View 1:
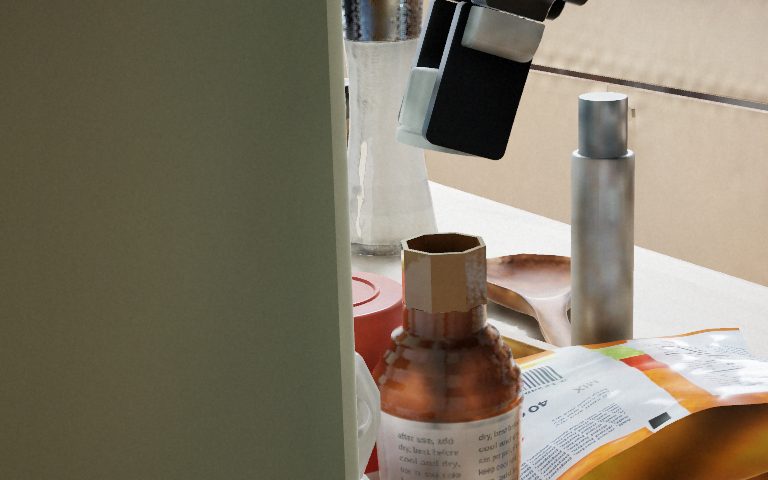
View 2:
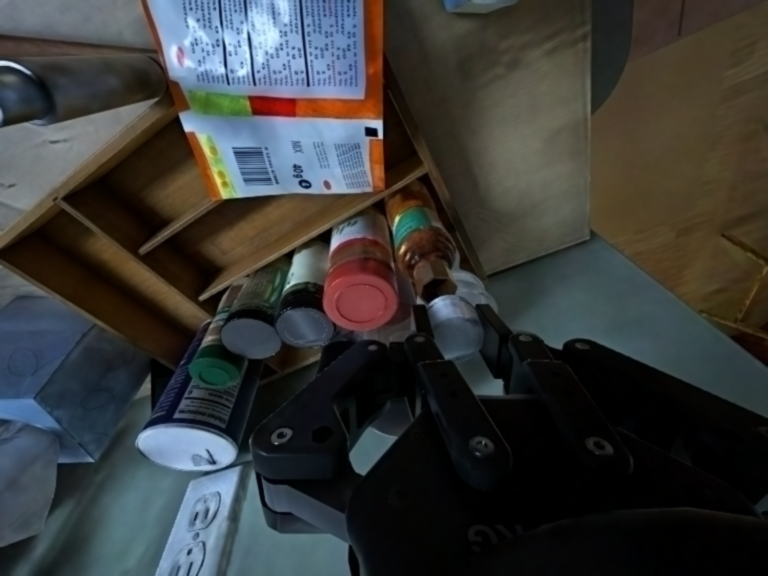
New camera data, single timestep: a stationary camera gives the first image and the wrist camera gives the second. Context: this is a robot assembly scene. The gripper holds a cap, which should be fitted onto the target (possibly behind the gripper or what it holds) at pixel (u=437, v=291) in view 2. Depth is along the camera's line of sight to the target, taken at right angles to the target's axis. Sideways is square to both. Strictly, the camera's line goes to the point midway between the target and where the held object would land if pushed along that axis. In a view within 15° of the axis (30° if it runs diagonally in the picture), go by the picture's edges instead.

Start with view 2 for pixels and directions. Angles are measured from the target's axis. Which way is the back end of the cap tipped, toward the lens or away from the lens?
Toward the lens

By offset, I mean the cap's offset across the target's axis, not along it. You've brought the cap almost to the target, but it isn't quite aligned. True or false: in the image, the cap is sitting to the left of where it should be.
False

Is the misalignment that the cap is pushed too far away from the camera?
No

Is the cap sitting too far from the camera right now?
No
